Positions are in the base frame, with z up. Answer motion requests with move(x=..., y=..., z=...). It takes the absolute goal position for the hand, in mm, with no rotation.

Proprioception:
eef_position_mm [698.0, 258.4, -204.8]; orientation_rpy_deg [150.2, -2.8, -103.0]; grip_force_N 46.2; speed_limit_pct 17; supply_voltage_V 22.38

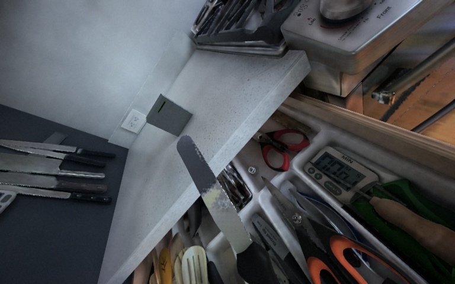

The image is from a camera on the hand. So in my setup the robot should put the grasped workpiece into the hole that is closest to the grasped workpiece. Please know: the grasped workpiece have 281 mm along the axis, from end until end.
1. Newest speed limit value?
17%
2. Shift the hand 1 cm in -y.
move(x=698.0, y=248.4, z=-204.8)
